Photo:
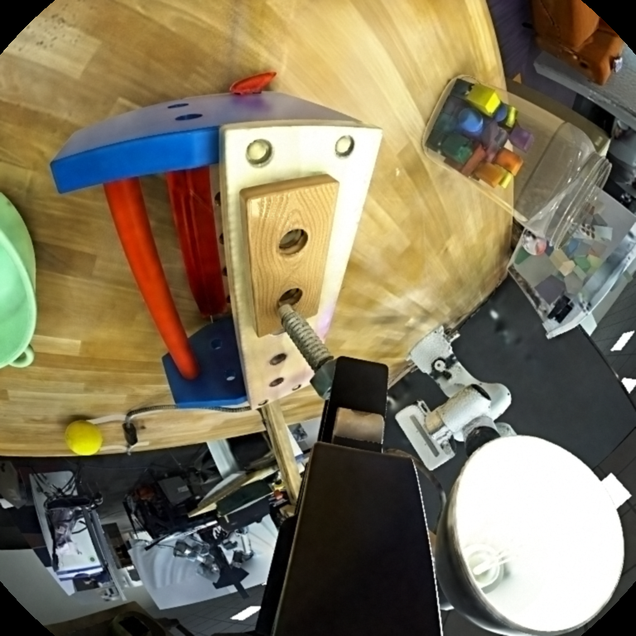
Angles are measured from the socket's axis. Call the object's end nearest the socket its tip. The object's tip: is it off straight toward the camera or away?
Away, by 2°.
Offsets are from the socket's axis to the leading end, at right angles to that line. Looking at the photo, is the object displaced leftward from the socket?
Yes
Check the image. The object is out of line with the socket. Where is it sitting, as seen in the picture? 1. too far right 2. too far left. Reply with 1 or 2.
2
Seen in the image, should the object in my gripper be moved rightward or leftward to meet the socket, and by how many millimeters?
Rightward, 6.0 mm
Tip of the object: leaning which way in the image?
Left
